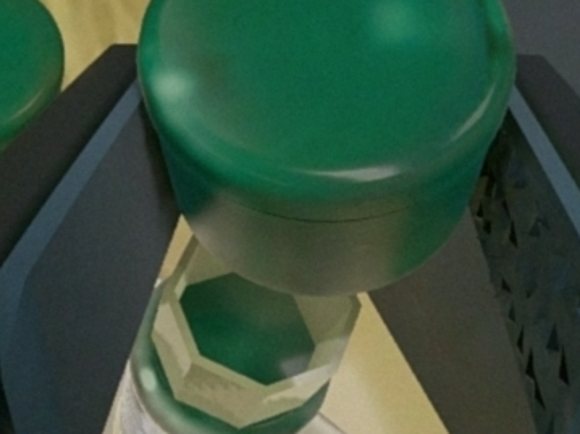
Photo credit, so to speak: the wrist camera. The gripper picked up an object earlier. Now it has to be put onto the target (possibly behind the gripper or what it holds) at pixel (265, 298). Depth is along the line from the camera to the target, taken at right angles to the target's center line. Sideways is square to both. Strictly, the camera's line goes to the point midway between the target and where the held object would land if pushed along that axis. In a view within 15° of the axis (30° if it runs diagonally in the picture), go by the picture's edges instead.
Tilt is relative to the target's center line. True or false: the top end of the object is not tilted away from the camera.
True
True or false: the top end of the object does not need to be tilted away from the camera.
False
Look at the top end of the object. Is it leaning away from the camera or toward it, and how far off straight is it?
Toward the camera, 7.1 degrees
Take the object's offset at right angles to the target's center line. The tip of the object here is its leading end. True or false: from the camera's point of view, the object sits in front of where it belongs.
False
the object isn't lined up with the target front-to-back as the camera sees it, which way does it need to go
forward, toward the camera
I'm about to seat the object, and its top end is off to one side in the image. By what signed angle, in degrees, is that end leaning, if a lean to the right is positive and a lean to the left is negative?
-13.2°
